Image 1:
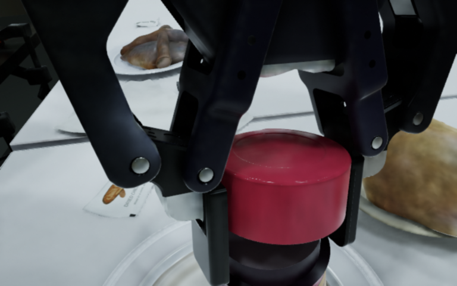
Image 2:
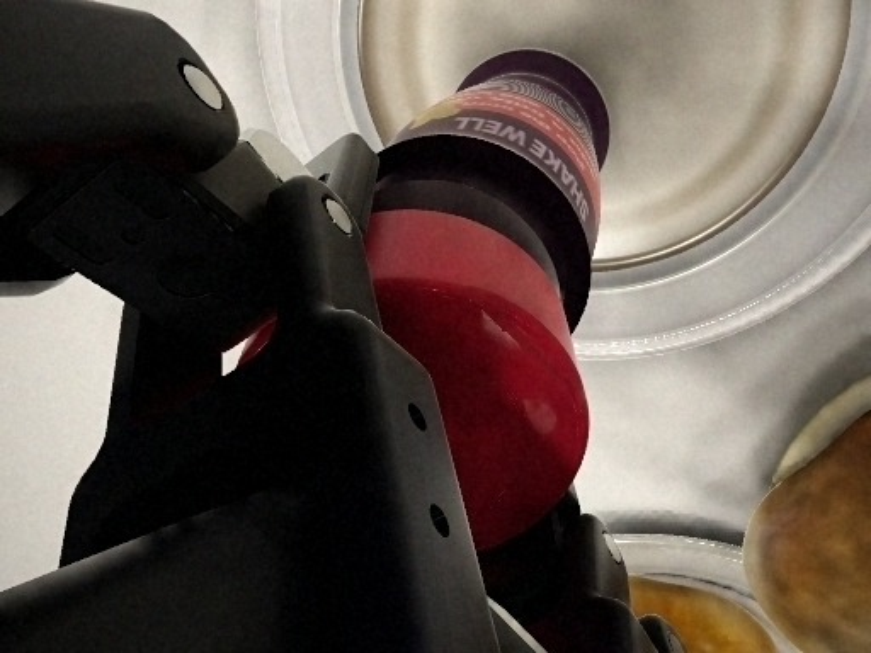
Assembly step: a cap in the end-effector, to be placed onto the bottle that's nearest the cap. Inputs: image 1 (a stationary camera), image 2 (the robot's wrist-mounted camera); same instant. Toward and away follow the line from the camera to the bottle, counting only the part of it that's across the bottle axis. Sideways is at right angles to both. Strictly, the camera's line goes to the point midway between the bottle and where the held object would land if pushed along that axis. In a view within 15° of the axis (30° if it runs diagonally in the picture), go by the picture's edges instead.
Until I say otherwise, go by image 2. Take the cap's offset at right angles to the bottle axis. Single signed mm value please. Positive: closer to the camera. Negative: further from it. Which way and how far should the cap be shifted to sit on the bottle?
3.7
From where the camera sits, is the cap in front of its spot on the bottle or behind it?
behind
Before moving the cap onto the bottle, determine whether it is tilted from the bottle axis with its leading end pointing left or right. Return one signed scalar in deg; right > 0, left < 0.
-13
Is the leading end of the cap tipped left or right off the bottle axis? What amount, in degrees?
13° left
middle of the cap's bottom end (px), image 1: x=275, y=203
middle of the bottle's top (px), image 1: x=267, y=223
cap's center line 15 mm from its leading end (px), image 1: x=277, y=167
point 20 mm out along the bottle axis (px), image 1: x=266, y=186
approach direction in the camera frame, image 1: [0.08, 0.82, 0.57]
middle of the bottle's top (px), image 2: x=437, y=298
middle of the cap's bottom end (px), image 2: x=412, y=353
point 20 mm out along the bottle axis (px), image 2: x=404, y=359
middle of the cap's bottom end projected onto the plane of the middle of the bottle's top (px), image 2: x=432, y=316
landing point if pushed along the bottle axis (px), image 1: x=276, y=226
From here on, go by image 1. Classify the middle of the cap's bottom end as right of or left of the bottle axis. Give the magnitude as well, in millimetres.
3.5 mm right
